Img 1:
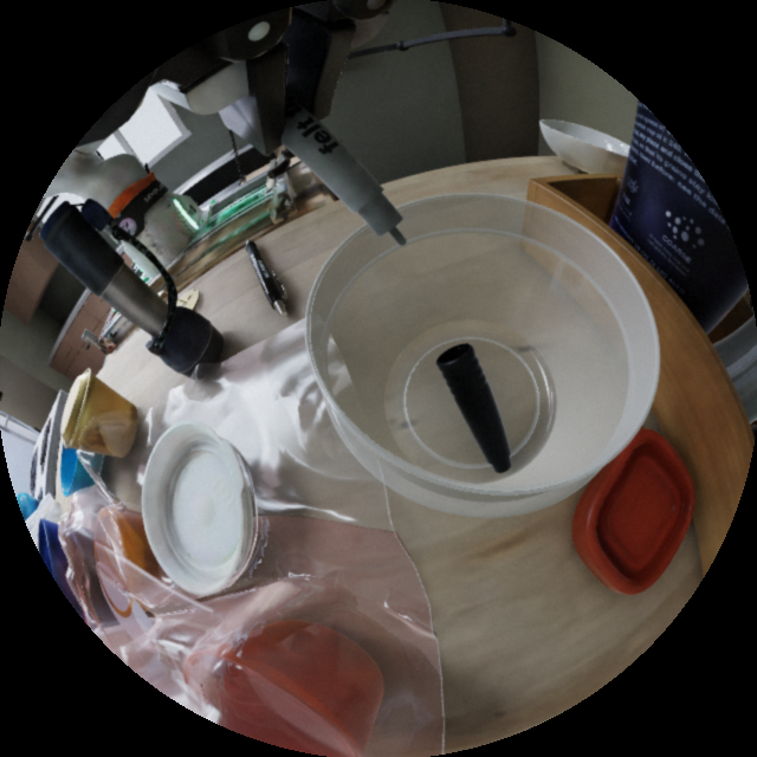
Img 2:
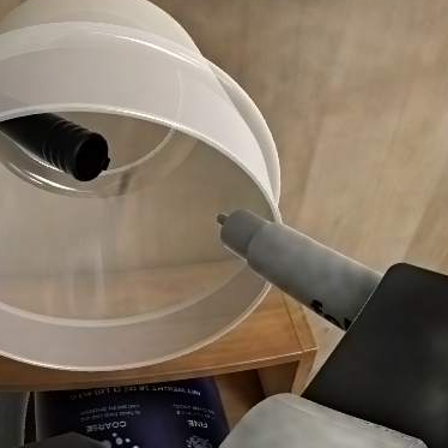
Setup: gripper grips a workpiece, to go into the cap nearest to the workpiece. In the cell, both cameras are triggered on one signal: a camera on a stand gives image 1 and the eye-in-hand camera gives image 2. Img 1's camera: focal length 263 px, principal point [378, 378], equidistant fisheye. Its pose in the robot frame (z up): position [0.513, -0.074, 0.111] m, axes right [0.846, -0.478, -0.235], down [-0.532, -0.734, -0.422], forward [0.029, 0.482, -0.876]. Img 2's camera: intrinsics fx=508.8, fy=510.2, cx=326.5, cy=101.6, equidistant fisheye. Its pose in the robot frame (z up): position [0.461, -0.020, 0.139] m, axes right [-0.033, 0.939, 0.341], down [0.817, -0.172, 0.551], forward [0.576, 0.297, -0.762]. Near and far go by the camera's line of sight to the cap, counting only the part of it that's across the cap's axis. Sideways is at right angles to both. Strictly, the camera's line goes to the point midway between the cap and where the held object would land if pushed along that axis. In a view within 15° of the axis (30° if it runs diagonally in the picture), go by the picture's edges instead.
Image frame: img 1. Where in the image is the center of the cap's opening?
[453, 353]

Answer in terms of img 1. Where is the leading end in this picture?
[404, 244]

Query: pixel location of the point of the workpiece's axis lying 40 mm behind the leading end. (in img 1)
[313, 144]

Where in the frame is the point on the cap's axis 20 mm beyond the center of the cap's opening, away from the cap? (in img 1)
[422, 293]

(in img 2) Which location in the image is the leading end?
[218, 216]

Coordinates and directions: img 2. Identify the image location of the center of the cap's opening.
[91, 158]

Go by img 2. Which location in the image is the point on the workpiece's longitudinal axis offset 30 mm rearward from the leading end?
[317, 277]

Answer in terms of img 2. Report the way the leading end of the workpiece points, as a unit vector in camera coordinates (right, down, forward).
[-0.72, -0.20, 0.67]

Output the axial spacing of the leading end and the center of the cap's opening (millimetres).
35.1 mm

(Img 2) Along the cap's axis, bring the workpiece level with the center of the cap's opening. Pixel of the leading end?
[104, 164]

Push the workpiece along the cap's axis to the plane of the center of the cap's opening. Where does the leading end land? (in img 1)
[459, 345]

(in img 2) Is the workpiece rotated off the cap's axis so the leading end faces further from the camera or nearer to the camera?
further

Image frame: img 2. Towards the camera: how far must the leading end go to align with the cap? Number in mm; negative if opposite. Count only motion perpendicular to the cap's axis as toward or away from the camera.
5.1

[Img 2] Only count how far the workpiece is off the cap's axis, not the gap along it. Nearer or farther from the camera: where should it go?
nearer
